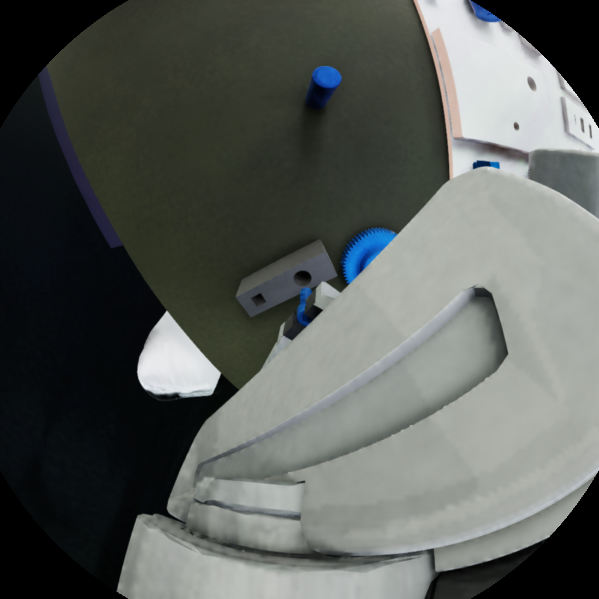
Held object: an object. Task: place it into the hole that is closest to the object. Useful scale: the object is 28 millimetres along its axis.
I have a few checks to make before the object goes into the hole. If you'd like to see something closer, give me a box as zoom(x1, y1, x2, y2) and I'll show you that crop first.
zoom(240, 230, 340, 330)
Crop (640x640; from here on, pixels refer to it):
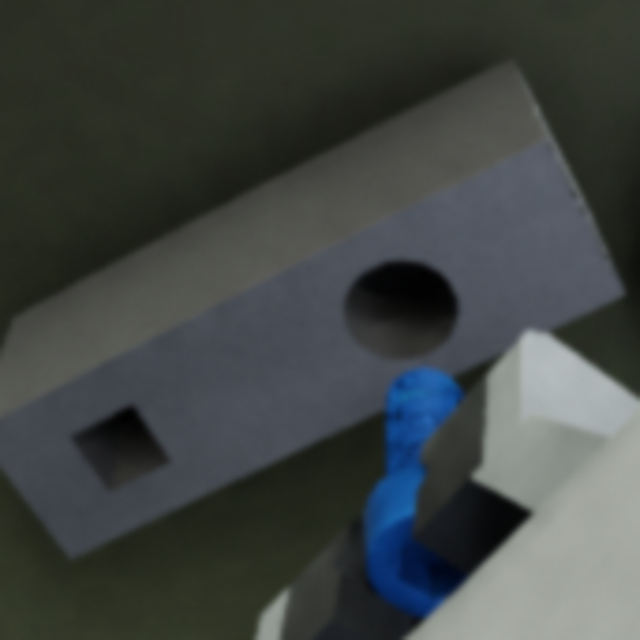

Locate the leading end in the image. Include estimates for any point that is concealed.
(425, 399)

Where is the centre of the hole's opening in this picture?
(400, 311)

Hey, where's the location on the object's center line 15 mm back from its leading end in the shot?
(431, 483)

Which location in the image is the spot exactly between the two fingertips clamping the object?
(461, 505)

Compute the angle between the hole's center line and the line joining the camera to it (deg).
26

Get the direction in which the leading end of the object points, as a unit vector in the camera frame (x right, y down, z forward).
[-0.02, -0.55, 0.83]

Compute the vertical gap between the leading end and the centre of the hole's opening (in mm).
17

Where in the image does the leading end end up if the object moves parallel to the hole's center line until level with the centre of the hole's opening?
(414, 324)

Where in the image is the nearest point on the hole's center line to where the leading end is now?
(410, 385)

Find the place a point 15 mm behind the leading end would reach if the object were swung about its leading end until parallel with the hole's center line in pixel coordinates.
(436, 476)

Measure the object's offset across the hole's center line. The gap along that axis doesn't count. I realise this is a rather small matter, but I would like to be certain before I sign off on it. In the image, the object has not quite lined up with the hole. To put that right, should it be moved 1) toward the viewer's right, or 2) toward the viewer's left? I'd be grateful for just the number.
2

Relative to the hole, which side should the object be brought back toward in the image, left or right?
Left

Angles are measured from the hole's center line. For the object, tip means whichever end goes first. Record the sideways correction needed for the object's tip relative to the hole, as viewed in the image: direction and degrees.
Left, 2°

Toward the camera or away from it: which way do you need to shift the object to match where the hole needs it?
Toward
